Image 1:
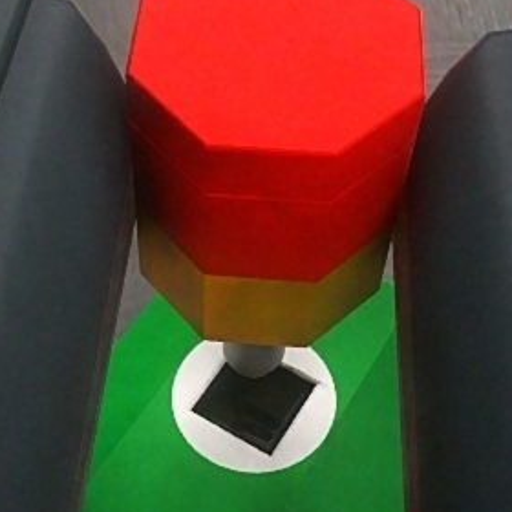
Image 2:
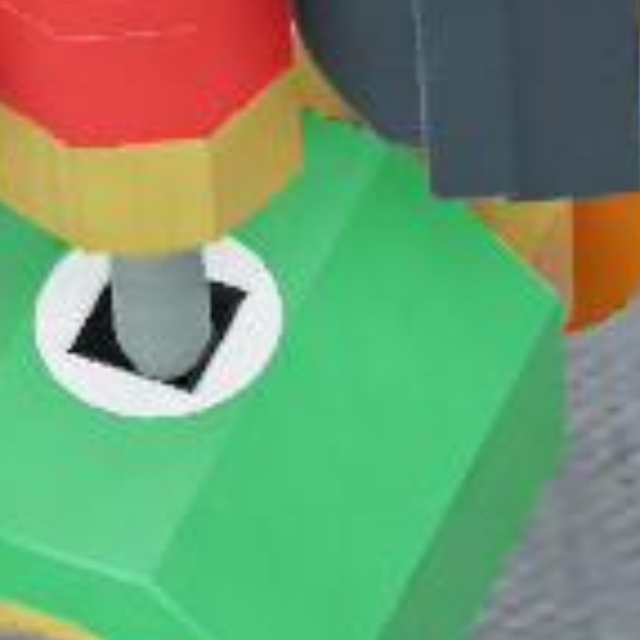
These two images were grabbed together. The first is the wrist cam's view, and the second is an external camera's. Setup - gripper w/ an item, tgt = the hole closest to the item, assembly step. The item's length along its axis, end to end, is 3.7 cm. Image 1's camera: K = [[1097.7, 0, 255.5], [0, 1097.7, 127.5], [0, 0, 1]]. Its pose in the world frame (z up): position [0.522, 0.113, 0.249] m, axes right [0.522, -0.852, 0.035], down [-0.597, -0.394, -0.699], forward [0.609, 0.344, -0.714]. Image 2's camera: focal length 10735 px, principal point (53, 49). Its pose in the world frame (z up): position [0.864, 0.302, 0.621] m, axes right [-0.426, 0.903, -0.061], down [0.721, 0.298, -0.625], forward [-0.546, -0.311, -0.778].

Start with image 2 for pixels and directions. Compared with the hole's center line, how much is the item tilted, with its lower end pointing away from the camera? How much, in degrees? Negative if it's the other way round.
-5

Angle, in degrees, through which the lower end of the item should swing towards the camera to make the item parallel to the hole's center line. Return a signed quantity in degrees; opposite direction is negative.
-5

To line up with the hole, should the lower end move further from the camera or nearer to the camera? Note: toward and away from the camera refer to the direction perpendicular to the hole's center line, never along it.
further

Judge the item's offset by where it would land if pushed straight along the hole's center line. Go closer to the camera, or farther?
Farther.

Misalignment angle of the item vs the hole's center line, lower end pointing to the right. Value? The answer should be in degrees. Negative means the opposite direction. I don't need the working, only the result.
+1
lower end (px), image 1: (252, 358)
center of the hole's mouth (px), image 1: (254, 395)
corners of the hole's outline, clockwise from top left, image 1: (241, 346), (311, 384), (268, 449), (196, 407)
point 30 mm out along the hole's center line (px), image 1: (271, 132)
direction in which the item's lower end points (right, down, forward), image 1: [-0.04, 0.64, 0.77]
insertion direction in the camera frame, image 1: [-0.04, 0.70, 0.71]
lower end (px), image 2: (166, 356)
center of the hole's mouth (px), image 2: (157, 319)
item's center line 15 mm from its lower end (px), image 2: (146, 162)
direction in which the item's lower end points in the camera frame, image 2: [0.08, 0.69, 0.72]
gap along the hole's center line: 0.1 cm
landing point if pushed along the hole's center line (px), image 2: (167, 363)
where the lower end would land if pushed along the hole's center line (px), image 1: (252, 363)
